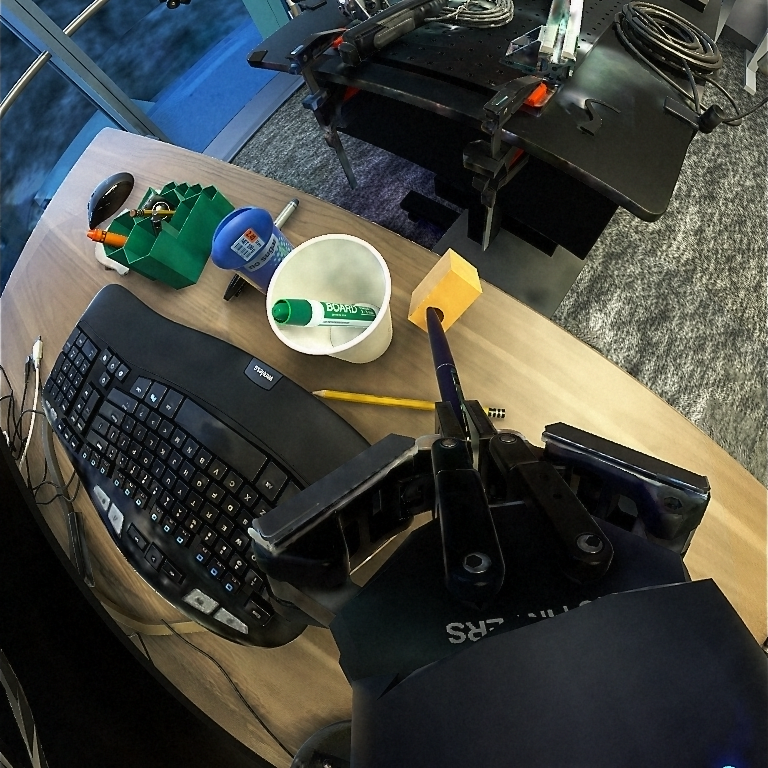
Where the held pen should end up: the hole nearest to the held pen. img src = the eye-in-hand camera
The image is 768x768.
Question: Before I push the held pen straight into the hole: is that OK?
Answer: Not yet. Swing the held pen's rear end 9° to the left, pivoting on its leading end. Move the held pen 0.28 cm to the right and 0.80 cm away from the viewer. Then slide it straight in.
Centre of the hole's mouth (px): [433, 316]
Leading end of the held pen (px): [430, 310]
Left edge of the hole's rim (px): [423, 315]
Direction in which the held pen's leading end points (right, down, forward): [-0.02, -0.61, 0.80]
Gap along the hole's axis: 0.70 cm
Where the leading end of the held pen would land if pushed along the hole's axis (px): [430, 305]
